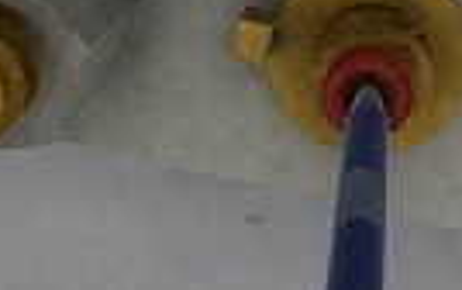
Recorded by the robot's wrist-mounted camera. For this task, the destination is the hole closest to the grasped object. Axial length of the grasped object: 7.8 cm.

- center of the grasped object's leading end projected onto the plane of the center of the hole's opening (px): [369, 89]
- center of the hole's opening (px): [366, 99]
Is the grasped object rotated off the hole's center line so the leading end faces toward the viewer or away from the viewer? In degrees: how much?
6° toward
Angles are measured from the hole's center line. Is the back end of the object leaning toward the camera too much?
No
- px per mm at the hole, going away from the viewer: 4.9
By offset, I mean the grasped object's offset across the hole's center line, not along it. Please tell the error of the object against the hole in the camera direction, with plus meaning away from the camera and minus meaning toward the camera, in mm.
-2.0 mm
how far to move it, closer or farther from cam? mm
farther, 2.0 mm
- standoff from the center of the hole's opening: 1.7 mm
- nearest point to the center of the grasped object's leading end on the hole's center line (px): [366, 102]
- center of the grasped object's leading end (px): [369, 92]
